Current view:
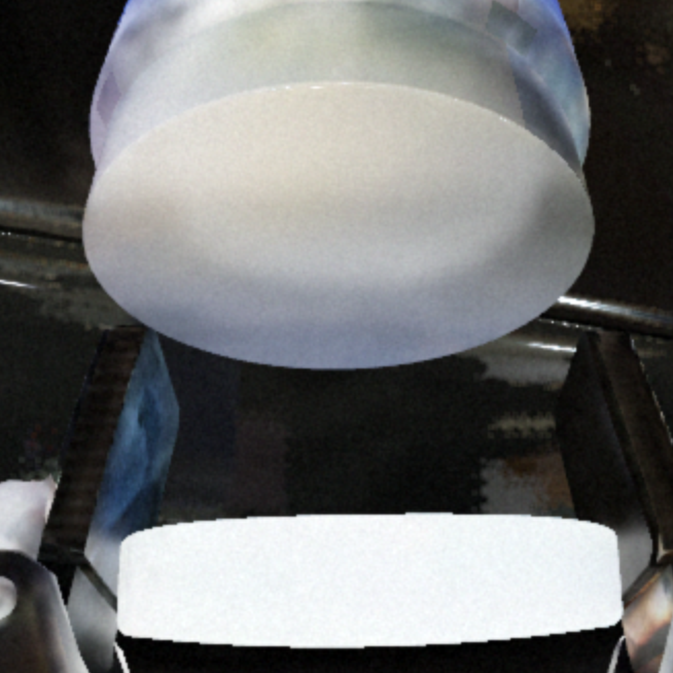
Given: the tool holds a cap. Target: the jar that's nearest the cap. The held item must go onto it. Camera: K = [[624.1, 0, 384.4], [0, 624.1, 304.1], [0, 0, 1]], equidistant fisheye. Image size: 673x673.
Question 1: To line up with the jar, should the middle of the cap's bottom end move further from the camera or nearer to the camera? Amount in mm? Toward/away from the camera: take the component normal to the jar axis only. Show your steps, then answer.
Leading end at [368, 562], jar at [338, 278]
Gap along the axis ≈ 29.5 mm
Pushed straight on, it lands at [362, 363]
Its miss has a component of 83.4 px further from the camera
Scale that way ≈ 3.28 px/mm
Offset = 83.4 / 3.28 = 25.4 mm
So: 25.4 mm nearer
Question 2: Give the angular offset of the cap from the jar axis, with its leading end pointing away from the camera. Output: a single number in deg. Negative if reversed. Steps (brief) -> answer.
If it were straight, the cap would be seen about 86° from end-on
It's seen about 82° from end-on
Its tail end leans 86 - 82 = 4° nearer to the camera, so its leading end points further from the camera
So: 4
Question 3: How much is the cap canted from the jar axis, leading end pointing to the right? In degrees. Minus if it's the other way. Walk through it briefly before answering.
Leading end at [368, 562]
10 mm back along its center line: [370, 634]
If it were straight, that would be at [371, 634]
The difference has a component of 1.0 px to the left
At about 7.55 px/mm, that's 1.0 / 7.55 = 0.1 mm
Its tail end leans asin(0.1 / 10) = 1° that way, so its leading end points to the right
So: 1
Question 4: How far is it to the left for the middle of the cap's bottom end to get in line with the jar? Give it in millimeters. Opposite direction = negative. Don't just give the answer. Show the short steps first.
Leading end at [368, 562], jar at [338, 278]
Gap along the axis ≈ 29.5 mm
Pushed straight on, it lands at [362, 363]
Its miss has a component of 22.2 px to the right
Scale that way ≈ 7.59 px/mm
Offset = 22.2 / 7.59 = 2.9 mm
So: 2.9
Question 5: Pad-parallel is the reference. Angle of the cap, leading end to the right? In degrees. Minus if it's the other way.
-1
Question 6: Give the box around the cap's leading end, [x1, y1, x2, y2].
[122, 511, 615, 585]
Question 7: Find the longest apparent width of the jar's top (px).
516
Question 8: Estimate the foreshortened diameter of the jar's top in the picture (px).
284
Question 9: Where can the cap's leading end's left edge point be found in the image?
[135, 554]
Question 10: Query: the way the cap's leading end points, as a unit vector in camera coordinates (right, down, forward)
[-0.03, -0.85, 0.52]
